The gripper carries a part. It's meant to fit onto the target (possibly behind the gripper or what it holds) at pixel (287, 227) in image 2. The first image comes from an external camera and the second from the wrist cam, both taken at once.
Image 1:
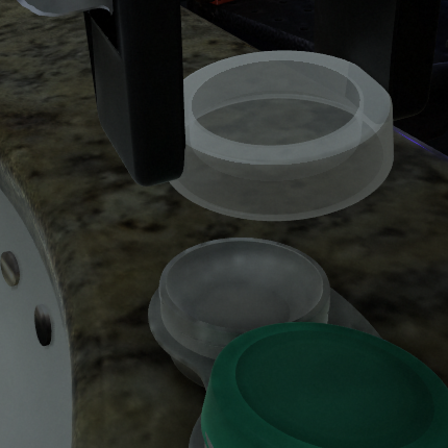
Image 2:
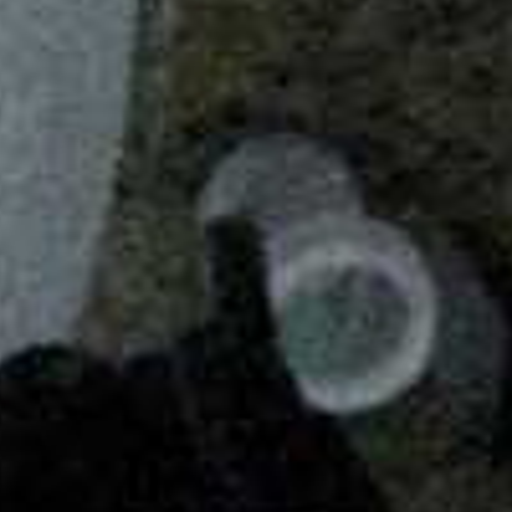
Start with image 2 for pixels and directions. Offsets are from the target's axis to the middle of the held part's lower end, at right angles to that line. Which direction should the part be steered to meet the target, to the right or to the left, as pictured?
It should be steered to the left.
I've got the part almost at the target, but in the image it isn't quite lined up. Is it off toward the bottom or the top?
bottom
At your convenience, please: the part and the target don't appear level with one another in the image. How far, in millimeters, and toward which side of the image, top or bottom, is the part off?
Toward the bottom, 5 mm
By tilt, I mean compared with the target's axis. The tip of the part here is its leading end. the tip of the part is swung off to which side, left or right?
right
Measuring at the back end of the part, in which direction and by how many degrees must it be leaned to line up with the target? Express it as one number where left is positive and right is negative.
-3.7°
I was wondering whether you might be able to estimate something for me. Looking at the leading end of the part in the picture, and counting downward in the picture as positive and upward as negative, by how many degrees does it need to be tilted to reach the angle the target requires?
+6.5°
